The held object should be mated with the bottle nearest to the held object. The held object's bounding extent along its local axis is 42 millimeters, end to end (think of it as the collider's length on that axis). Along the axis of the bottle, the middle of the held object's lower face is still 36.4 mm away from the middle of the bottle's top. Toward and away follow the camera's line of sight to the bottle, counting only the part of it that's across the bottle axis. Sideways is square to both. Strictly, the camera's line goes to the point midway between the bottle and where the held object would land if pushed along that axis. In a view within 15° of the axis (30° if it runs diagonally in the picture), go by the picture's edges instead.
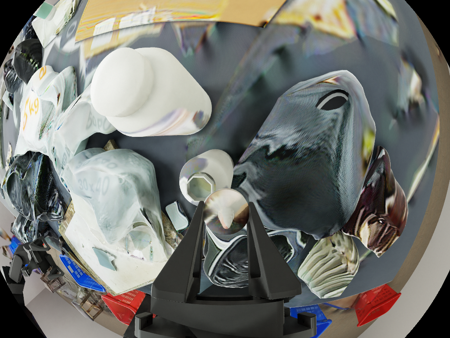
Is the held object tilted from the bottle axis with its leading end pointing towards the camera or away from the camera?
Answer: away
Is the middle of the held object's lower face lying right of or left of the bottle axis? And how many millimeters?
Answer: 31.2 mm right
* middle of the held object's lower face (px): x=225, y=209
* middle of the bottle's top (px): x=198, y=189
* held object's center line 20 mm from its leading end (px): x=226, y=216
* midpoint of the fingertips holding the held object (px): x=226, y=204
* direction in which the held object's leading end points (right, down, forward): [0.00, -0.02, 1.00]
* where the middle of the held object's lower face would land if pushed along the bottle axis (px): x=228, y=194
